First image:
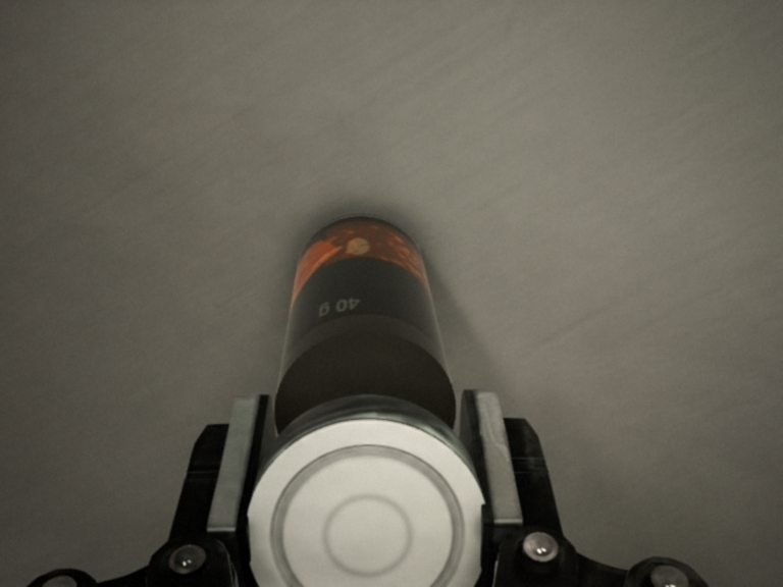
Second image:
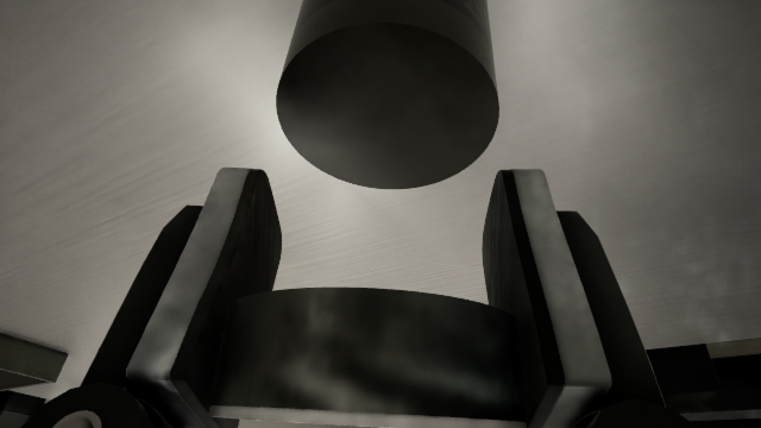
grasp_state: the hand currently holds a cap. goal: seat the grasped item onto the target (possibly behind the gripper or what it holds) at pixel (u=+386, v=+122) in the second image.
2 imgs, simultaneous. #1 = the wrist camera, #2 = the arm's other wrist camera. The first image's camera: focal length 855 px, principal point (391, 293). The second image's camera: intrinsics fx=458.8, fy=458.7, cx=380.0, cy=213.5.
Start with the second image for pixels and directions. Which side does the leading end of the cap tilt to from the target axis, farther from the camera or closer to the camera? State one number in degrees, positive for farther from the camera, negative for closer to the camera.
-10

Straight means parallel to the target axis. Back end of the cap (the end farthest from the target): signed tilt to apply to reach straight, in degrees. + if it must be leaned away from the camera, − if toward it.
-10°

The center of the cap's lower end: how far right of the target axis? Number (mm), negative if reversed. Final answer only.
0

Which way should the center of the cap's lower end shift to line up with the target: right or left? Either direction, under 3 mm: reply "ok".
ok

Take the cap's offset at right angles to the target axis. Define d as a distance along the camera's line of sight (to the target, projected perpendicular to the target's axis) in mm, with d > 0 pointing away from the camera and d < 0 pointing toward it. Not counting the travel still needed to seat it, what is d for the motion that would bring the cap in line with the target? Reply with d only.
-3

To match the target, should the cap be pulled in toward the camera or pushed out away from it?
Pulled in
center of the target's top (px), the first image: (365, 413)
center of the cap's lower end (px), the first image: (367, 502)
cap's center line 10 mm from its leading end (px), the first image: (367, 528)
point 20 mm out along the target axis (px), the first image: (367, 464)
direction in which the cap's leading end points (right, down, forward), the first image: [-0.03, -0.20, 0.98]
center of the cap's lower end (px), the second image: (373, 324)
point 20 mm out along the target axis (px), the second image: (379, 212)
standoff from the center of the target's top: 37 mm
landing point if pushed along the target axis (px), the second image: (387, 136)
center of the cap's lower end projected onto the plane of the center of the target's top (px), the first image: (364, 399)

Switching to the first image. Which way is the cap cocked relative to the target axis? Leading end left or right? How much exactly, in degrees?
0°
